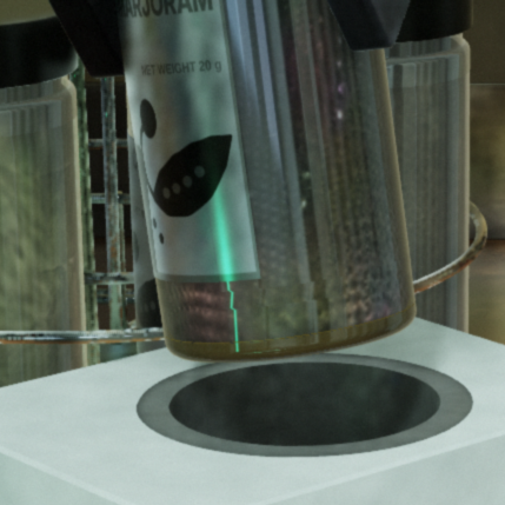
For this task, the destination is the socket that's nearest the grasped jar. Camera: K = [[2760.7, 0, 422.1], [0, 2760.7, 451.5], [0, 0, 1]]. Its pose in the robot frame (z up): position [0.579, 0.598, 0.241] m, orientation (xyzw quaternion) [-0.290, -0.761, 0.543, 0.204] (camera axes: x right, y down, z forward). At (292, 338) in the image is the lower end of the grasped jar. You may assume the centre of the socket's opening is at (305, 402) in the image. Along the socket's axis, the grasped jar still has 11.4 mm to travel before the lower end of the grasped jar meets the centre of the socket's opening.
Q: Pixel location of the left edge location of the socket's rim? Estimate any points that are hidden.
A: (168, 404)

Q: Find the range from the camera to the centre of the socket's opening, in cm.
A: 48.1 cm

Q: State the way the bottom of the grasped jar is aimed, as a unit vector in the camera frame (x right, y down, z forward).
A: [0.12, 0.97, 0.21]

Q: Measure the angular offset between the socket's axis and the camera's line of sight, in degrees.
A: 72°

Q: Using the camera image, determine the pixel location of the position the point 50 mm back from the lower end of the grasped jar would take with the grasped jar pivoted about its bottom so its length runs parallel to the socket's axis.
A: (286, 51)

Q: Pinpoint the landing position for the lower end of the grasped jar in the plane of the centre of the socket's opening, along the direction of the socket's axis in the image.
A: (293, 400)

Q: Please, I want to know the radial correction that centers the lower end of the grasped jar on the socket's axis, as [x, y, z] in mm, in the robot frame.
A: [-0.9, 2.0, 0.0]

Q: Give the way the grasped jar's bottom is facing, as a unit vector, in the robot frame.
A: [-0.01, 0.17, -0.99]

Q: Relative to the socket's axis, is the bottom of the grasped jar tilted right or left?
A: right

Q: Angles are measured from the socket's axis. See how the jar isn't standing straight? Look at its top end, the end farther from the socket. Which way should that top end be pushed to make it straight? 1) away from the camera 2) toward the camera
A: 2

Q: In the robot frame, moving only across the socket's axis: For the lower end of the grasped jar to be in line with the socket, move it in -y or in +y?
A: +y

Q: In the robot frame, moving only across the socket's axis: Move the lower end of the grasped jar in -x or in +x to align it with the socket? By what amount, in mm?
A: -x, 1 mm
